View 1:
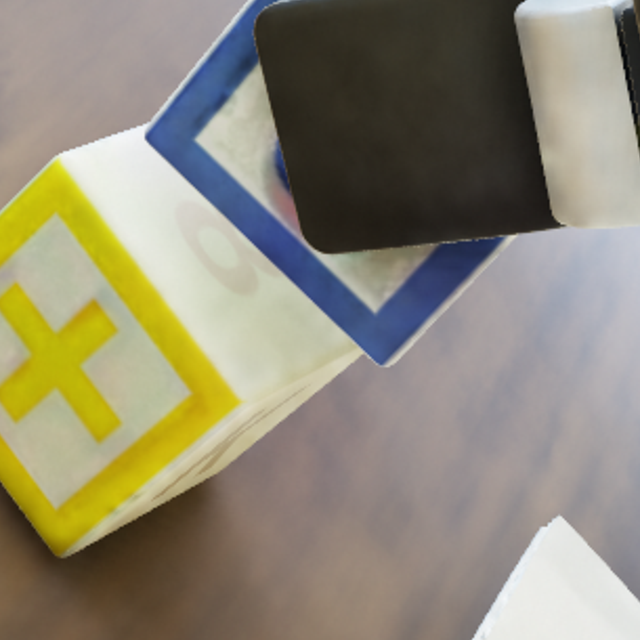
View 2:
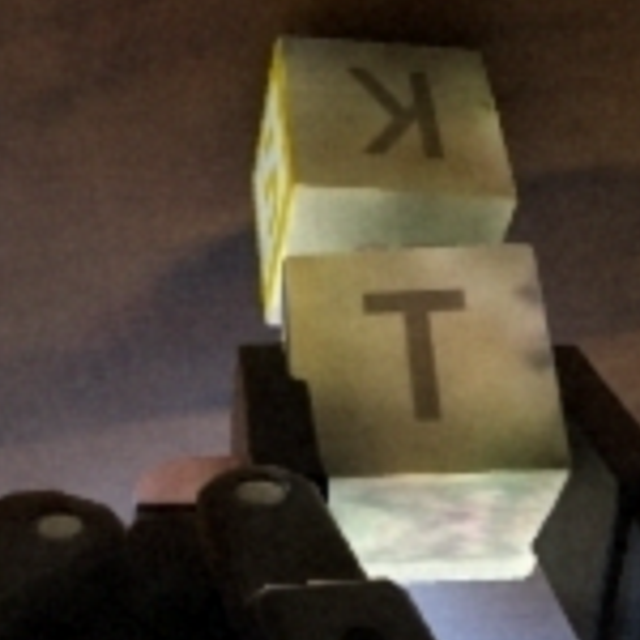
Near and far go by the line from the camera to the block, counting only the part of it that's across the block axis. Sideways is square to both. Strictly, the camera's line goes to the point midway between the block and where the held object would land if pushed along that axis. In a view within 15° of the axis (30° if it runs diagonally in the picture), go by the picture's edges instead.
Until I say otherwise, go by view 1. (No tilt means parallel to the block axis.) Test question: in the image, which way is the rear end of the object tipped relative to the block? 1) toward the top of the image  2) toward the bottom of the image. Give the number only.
1

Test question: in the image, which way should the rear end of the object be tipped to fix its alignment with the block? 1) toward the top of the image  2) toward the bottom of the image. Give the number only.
2

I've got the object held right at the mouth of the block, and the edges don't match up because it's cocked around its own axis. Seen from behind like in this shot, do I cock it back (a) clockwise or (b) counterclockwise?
a

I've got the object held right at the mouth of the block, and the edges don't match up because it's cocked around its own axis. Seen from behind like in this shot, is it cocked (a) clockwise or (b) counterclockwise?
b

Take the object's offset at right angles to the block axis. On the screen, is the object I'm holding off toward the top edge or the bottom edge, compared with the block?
bottom

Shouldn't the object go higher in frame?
Yes

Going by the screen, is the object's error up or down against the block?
The error is down on the screen.
